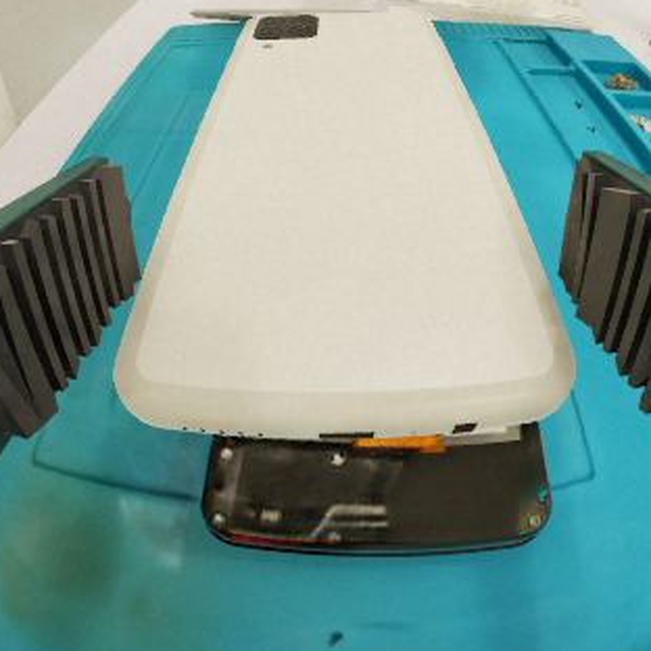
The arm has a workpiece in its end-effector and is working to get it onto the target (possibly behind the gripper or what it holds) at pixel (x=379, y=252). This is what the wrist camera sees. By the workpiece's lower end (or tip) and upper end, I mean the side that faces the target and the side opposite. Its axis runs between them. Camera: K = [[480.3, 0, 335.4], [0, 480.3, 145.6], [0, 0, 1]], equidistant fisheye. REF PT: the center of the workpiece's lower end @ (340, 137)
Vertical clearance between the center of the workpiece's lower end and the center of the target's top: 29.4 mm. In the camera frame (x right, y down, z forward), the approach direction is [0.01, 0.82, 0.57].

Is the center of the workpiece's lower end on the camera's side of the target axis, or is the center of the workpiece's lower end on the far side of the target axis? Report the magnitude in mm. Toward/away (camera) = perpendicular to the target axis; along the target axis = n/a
far side, 15.5 mm
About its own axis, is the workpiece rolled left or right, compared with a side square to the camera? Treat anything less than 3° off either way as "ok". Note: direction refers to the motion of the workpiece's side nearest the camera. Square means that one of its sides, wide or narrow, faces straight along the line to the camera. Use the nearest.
ok
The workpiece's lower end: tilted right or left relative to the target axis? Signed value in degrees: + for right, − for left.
0
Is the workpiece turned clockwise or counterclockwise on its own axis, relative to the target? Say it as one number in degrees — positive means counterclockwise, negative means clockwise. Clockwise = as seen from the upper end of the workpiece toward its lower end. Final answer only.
3
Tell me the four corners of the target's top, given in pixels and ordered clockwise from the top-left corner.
(288, 106), (461, 109), (559, 532), (190, 531)
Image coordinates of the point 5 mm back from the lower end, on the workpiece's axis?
(340, 122)
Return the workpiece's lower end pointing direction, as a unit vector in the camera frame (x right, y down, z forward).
[0.01, 0.82, 0.58]
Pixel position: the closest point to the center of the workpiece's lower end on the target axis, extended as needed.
(384, 173)
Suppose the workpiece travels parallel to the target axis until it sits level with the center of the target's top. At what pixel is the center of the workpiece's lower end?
(341, 214)
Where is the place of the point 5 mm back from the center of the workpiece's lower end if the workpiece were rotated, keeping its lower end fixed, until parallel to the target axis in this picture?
(340, 122)
